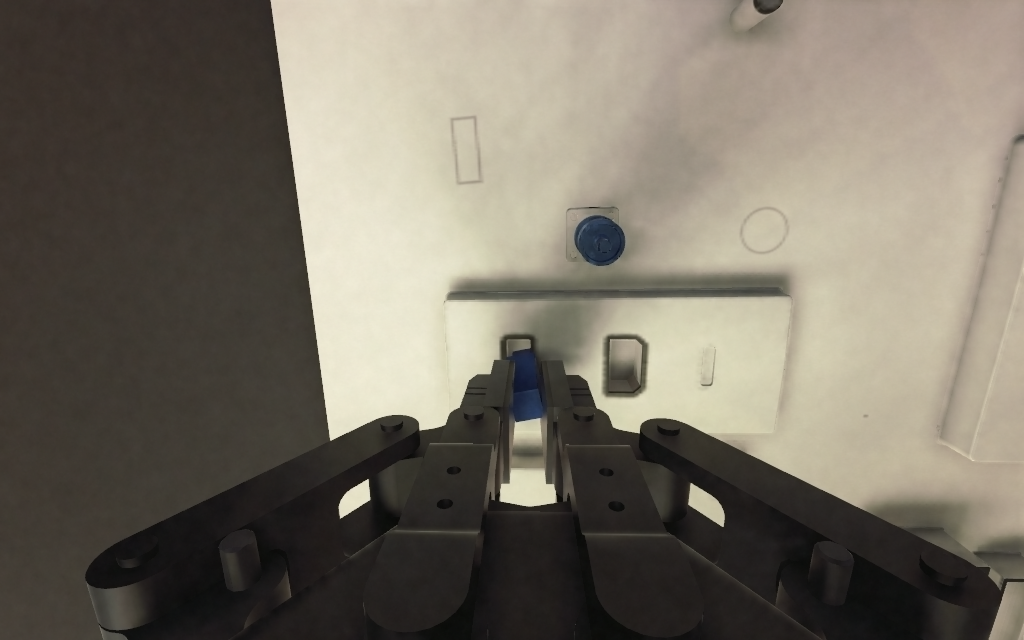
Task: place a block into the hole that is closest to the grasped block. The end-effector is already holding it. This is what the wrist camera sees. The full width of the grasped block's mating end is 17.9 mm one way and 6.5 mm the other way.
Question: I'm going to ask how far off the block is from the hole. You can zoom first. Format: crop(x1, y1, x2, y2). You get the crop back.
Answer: crop(470, 290, 600, 420)
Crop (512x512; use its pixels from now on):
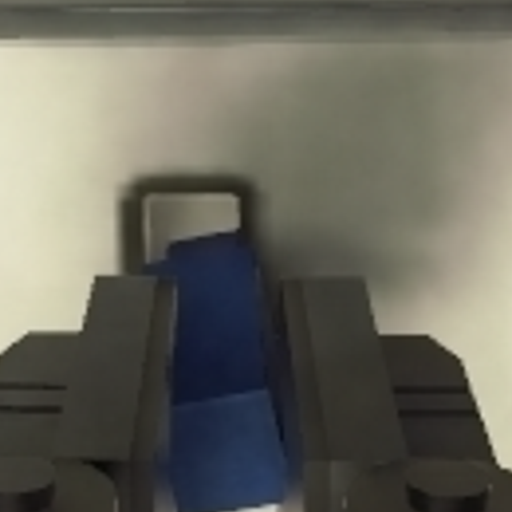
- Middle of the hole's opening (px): (193, 302)
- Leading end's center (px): (225, 327)
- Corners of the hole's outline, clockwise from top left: (143, 197), (241, 197), (241, 404), (146, 403)
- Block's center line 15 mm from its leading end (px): (225, 395)
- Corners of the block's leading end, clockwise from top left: (167, 242), (238, 226), (282, 410), (213, 424)
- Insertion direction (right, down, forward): [0.04, -0.27, 0.96]
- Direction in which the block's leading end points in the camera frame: [0.03, -0.26, 0.96]
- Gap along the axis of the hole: 0.7 mm
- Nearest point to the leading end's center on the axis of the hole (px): (192, 305)
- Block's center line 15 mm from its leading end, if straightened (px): (223, 396)
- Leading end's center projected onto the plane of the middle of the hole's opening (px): (225, 324)
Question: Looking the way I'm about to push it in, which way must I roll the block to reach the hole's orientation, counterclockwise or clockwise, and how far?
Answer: Clockwise, 13°.
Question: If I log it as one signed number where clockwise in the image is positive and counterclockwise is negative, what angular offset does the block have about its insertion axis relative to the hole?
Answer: -13°
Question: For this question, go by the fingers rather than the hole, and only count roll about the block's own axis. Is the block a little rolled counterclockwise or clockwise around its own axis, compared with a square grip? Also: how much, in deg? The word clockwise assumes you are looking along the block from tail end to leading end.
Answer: 13 deg counterclockwise
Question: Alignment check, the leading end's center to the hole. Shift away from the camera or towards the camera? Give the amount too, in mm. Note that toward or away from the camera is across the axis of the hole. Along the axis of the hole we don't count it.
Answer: 1.9 mm towards
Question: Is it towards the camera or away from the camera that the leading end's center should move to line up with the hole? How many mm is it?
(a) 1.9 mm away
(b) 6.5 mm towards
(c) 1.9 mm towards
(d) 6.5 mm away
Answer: c
